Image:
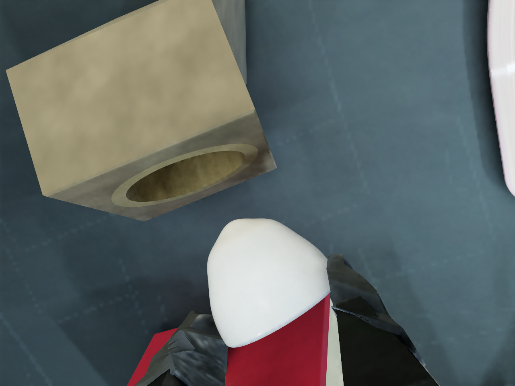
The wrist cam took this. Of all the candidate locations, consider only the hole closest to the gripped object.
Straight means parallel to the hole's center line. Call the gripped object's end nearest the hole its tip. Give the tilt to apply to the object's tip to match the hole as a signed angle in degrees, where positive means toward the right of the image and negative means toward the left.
+10°
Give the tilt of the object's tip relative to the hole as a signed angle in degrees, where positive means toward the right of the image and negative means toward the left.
-10°
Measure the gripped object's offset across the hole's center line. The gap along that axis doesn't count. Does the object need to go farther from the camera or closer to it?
Farther from the camera, by 6.2 mm.
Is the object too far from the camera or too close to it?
Too close to the camera, by 6.2 mm.
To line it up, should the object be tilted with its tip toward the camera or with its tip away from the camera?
Tilt it 5° with its tip away from the camera.
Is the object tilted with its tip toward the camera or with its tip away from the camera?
It's tilted 5° with its tip toward the camera.
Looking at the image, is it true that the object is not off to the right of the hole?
No
